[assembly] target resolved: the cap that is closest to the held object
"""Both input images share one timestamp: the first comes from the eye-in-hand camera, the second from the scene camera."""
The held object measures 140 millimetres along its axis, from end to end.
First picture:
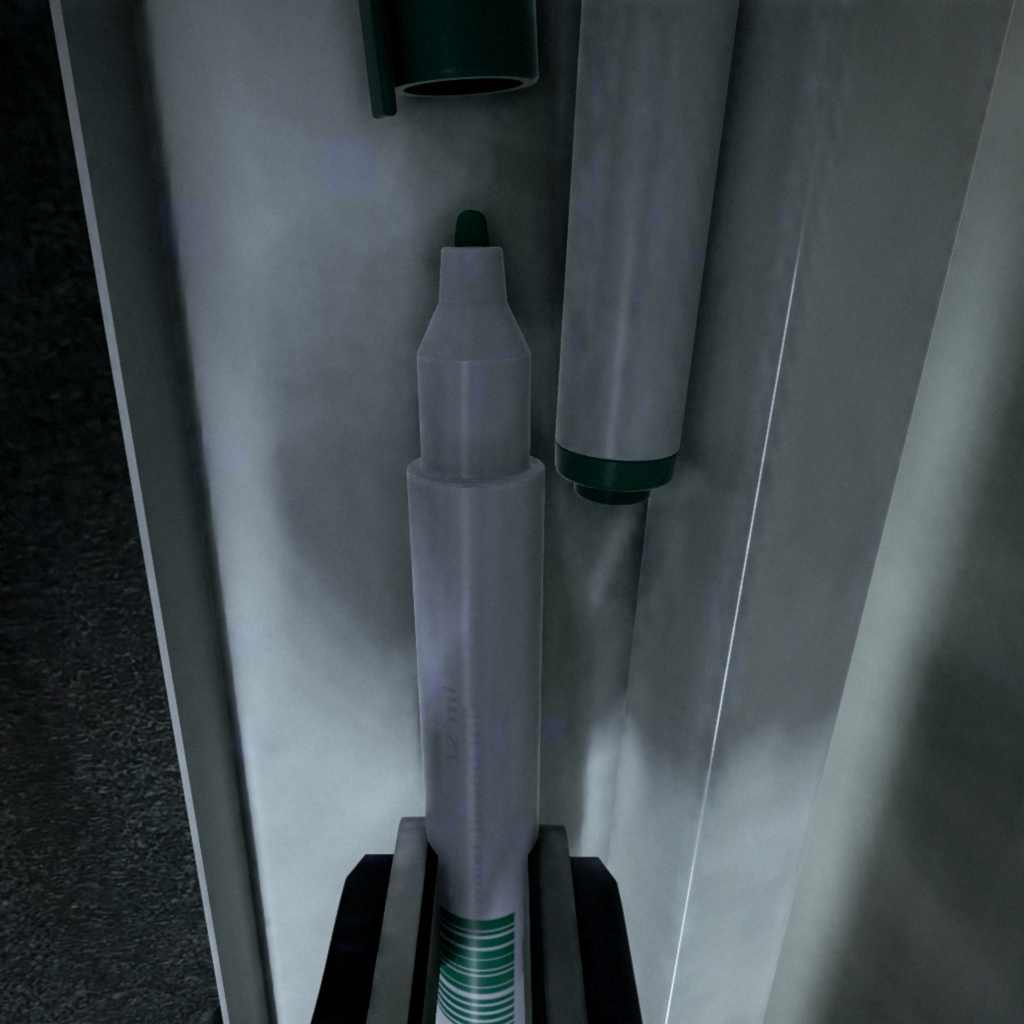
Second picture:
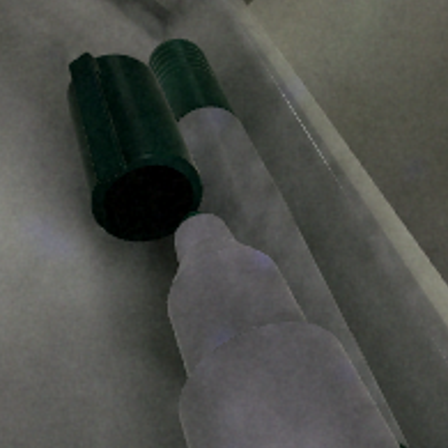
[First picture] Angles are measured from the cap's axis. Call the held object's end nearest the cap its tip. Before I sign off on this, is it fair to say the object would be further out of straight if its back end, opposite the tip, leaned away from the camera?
No

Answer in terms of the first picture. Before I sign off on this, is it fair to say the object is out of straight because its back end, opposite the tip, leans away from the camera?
No

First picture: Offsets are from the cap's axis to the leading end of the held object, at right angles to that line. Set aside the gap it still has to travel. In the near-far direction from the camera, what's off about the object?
It's too near the camera.

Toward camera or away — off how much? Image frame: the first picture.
7.7 mm toward the camera.

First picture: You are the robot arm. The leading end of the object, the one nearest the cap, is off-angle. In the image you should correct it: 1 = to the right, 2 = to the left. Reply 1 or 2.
2

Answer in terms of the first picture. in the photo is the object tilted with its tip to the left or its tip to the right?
right

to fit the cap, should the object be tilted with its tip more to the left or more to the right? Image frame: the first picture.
left
